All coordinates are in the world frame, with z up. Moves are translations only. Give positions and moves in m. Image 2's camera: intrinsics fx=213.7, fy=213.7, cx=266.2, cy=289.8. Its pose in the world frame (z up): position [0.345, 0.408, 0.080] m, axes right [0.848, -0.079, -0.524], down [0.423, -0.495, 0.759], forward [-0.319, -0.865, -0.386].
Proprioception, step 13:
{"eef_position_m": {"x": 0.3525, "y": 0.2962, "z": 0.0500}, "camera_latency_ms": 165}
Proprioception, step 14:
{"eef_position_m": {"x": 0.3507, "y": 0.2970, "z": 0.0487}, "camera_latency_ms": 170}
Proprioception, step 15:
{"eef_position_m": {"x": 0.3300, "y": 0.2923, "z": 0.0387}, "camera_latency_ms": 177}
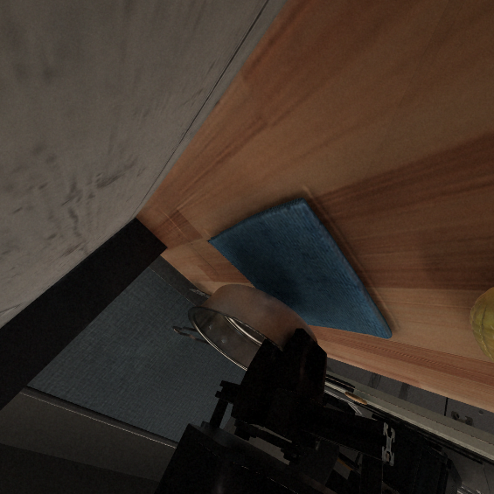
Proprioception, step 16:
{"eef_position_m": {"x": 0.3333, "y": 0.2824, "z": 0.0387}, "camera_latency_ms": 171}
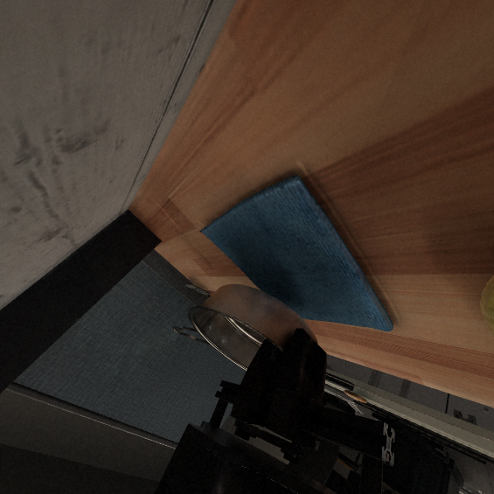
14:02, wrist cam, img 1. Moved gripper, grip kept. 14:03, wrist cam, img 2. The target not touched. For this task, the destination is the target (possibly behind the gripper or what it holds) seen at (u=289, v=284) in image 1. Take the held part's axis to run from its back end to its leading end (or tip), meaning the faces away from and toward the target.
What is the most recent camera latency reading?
171 ms
